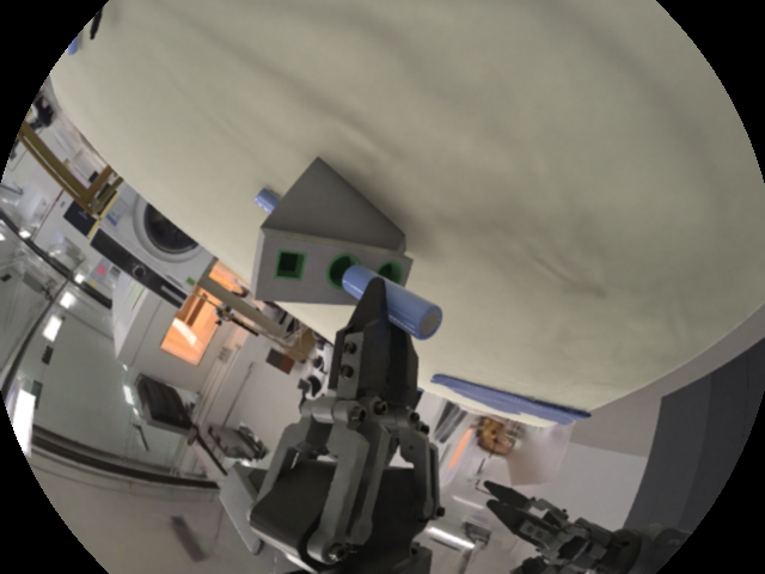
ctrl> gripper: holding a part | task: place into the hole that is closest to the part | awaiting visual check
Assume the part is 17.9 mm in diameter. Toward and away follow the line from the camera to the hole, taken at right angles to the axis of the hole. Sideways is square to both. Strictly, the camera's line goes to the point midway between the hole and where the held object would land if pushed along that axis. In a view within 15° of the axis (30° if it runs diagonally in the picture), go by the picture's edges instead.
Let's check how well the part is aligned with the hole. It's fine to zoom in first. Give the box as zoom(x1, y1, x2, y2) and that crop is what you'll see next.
zoom(300, 220, 430, 350)
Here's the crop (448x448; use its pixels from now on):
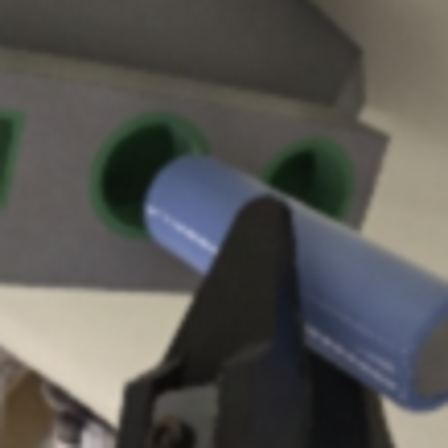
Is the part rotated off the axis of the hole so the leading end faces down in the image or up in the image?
down
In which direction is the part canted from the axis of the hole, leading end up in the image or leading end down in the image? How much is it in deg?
down, 5°
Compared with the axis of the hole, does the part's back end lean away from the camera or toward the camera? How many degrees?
away, 3°
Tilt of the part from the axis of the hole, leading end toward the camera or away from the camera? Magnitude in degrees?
toward, 3°
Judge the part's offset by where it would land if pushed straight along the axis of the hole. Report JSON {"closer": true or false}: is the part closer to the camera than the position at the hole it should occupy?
{"closer": false}
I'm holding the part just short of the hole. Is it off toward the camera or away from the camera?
It's off away from the camera.
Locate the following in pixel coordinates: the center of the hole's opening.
(152, 177)
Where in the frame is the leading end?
(185, 200)
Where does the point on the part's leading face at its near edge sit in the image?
(153, 174)
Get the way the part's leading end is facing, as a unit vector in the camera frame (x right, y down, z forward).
[-0.60, -0.34, 0.72]
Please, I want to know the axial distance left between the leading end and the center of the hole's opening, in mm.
6.8 mm
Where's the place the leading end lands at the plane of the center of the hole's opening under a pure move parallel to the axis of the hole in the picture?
(169, 187)
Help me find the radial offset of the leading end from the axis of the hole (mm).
4.4 mm
